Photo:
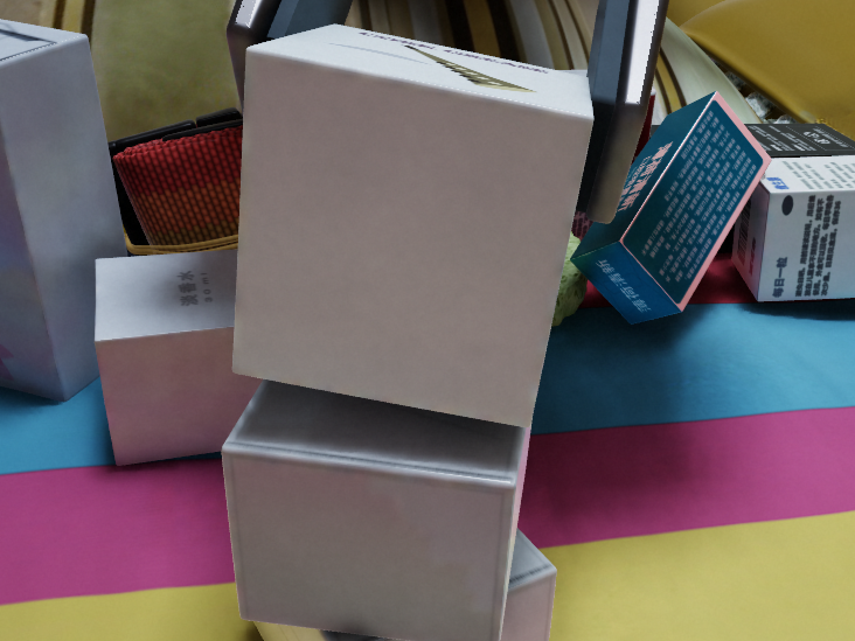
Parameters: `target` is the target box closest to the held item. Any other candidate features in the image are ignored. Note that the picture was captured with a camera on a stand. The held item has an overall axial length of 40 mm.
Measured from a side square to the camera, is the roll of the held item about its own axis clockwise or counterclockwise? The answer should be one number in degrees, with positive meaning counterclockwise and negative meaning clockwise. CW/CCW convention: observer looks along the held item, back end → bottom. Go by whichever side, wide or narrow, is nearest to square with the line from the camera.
-7
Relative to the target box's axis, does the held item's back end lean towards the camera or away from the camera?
away
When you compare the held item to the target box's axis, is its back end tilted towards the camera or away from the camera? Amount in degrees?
away, 7°
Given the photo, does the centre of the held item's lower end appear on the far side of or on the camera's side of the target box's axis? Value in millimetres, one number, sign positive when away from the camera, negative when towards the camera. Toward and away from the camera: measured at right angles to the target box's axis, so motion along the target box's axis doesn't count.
0
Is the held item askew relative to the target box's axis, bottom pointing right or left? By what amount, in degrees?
left, 6°
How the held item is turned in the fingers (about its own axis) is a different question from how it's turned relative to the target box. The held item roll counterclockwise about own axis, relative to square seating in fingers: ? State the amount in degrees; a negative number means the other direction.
0
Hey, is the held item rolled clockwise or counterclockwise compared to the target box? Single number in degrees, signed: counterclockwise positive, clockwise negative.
1
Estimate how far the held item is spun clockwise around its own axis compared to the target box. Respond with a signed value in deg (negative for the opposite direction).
-1
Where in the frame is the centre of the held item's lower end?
(406, 343)
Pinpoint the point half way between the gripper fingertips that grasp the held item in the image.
(435, 132)
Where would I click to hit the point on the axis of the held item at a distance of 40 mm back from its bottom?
(444, 62)
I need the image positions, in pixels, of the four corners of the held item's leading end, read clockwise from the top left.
(310, 276), (542, 320), (530, 430), (228, 374)
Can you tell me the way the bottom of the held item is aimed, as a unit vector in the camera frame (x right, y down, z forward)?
[-0.18, 0.88, 0.44]
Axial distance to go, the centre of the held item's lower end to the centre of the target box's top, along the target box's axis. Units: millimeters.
5 mm
